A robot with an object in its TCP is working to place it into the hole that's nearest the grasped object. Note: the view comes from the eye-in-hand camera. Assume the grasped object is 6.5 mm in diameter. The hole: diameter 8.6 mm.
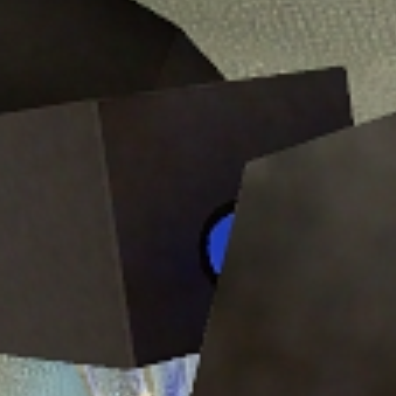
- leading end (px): (223,250)
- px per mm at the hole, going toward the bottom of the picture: 11.5
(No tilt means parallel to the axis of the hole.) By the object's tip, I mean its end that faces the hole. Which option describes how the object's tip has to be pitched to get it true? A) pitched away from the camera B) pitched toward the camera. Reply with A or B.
A
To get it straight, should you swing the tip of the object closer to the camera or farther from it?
farther
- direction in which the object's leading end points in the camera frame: [-0.77, 0.16, 0.61]
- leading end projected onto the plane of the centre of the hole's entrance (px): (201,250)
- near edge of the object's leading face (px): (199,249)
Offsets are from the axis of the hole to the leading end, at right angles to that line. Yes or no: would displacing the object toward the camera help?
No
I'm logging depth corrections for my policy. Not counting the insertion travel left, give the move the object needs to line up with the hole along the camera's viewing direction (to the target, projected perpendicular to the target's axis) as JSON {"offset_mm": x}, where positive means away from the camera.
{"offset_mm": 4.0}
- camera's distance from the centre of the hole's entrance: 13.8 cm
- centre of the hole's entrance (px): (240,248)
